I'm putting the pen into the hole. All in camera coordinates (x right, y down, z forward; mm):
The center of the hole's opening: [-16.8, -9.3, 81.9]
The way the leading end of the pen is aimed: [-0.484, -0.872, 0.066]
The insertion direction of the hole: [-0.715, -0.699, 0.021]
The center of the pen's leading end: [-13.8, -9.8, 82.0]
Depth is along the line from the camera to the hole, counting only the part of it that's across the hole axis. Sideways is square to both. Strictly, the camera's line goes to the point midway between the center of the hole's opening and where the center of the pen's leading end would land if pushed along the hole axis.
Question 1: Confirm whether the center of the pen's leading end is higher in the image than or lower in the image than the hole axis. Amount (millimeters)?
Higher, 2.4 mm
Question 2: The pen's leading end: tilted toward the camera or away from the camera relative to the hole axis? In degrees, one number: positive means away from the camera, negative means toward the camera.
1.9
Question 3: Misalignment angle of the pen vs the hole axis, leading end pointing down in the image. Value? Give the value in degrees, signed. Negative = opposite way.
-16.7
